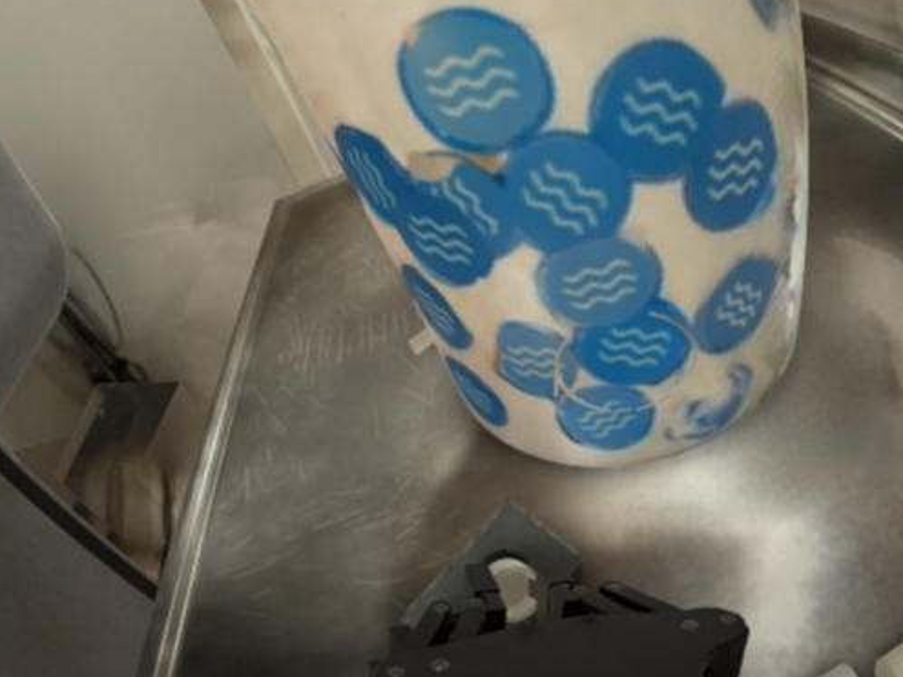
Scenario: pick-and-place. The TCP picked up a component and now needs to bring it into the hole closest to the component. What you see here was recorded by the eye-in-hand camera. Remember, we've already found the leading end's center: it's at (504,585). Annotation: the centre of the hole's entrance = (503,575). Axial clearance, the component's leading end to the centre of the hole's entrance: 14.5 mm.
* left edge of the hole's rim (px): (475,576)
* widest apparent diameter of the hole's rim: 54 px
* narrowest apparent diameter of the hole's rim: 50 px
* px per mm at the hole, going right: 2.8
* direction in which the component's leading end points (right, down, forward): [0.05, 0.30, 0.95]
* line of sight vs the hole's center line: 15°
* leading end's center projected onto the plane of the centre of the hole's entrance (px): (503,574)
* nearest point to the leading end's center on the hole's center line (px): (504,585)
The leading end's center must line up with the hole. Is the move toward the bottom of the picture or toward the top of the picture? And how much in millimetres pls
0.3 mm down
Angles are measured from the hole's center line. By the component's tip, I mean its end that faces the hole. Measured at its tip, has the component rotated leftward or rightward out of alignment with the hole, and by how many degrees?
Leftward, 10°
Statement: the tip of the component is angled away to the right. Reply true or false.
false
